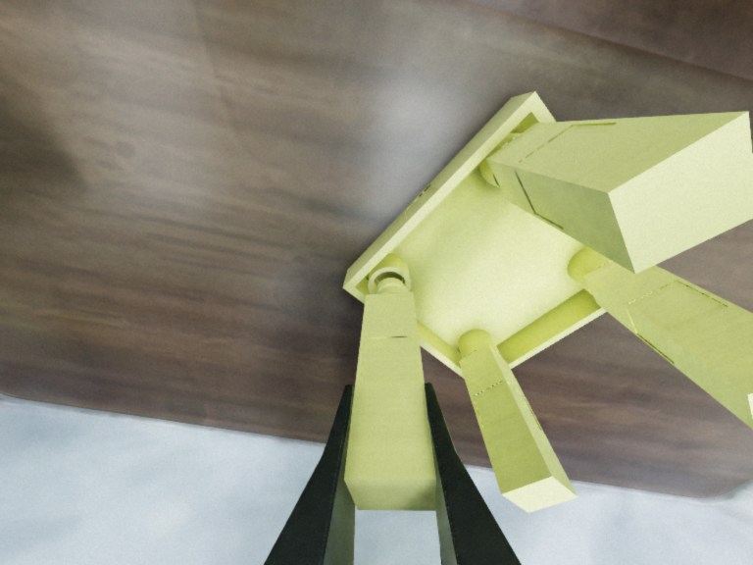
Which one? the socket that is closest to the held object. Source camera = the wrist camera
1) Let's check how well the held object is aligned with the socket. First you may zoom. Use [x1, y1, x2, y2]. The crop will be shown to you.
[330, 250, 460, 380]
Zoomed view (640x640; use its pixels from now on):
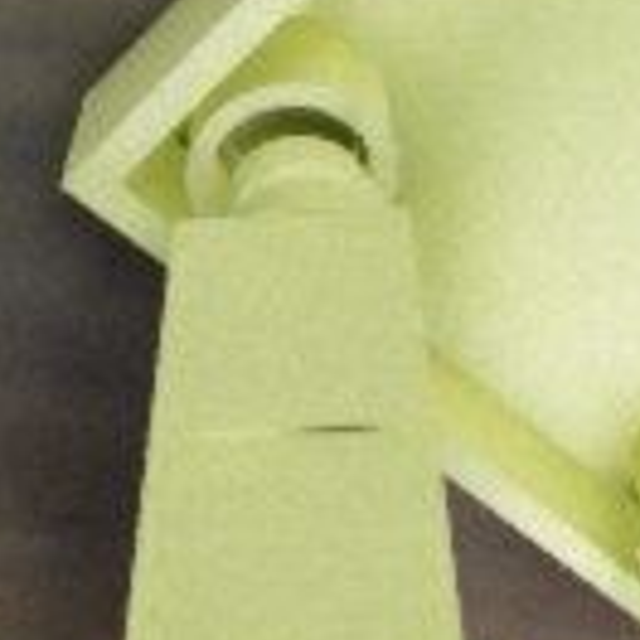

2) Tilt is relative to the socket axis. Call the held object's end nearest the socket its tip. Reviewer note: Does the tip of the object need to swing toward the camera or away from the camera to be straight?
The tip needs to swing 5° away from the camera.

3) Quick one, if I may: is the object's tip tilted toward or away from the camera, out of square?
Toward
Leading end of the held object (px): (298, 190)
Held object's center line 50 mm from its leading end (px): (300, 442)
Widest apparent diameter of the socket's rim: 164 px
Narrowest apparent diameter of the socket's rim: 141 px
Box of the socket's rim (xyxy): [210, 105, 373, 247]
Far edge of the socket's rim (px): (293, 248)
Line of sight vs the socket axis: 30°
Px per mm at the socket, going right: 6.6
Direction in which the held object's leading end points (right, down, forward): [0.04, -0.57, 0.82]
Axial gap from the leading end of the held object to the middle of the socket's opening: 4 mm
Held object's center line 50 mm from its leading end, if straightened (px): (305, 411)
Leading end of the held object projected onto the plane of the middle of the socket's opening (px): (298, 177)
